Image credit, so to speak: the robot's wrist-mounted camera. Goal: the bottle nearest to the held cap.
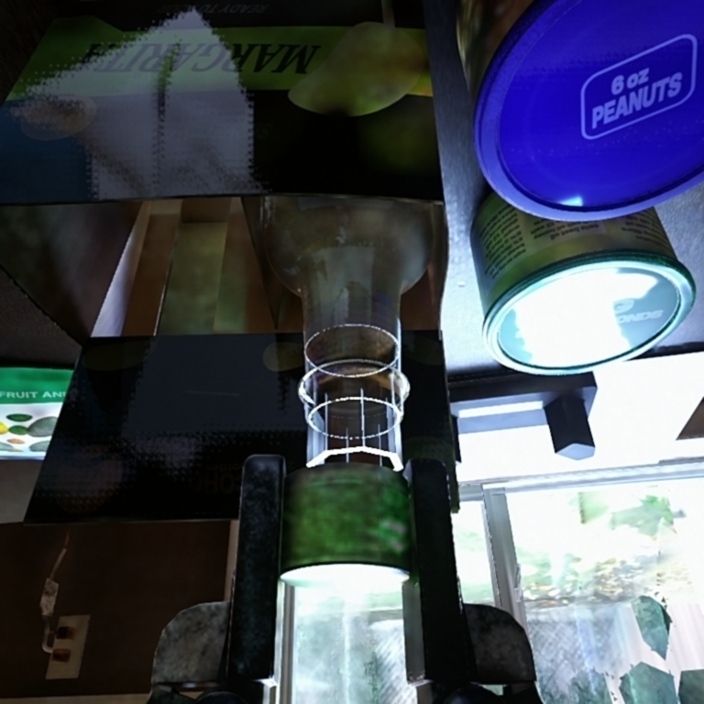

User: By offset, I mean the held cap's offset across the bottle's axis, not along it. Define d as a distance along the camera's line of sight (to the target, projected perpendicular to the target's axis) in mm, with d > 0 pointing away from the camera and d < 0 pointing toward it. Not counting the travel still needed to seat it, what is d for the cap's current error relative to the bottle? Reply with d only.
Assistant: -5

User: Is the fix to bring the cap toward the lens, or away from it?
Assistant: Away from the lens, 5 mm.

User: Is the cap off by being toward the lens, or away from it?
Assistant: Toward the lens, 5 mm.

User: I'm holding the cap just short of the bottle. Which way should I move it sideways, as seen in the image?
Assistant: Right.

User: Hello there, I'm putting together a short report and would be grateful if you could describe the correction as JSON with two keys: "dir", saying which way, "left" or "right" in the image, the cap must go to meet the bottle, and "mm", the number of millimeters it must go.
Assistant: {"dir": "right", "mm": 2}
